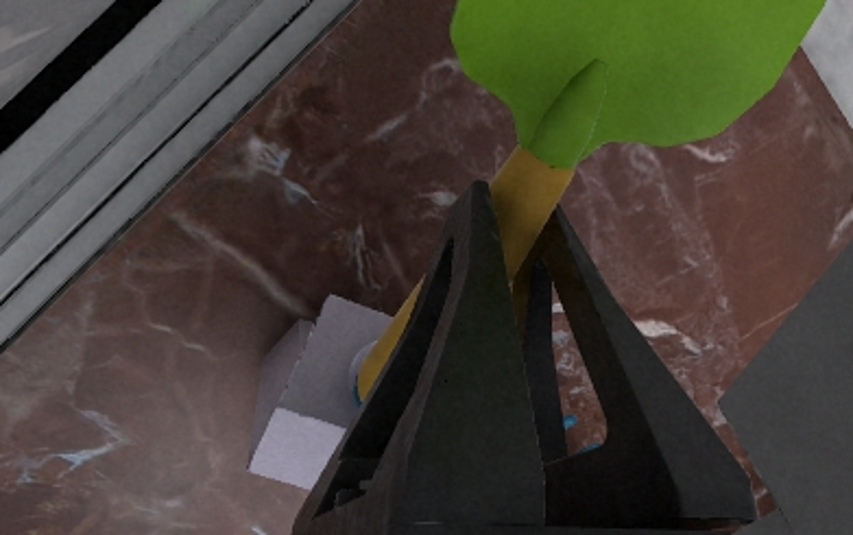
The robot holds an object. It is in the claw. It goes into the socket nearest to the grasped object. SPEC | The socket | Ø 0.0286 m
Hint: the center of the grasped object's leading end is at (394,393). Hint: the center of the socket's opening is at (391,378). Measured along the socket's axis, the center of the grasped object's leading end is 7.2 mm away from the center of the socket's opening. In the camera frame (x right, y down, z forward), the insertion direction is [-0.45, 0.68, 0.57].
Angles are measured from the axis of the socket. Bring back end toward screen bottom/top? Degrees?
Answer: Toward screen bottom, 6°

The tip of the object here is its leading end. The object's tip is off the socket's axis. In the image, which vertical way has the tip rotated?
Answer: Down

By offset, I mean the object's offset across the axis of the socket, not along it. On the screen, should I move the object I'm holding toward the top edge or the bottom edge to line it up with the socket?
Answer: top

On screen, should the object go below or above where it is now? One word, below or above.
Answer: above

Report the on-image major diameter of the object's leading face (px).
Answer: 83

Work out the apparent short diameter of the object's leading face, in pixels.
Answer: 74

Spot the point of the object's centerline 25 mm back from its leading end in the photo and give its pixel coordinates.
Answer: (423,348)

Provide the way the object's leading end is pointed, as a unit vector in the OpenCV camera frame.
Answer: [-0.46, 0.74, 0.49]

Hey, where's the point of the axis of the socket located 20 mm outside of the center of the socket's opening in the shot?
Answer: (411,348)

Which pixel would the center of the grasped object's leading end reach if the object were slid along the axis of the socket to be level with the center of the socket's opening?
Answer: (387,403)
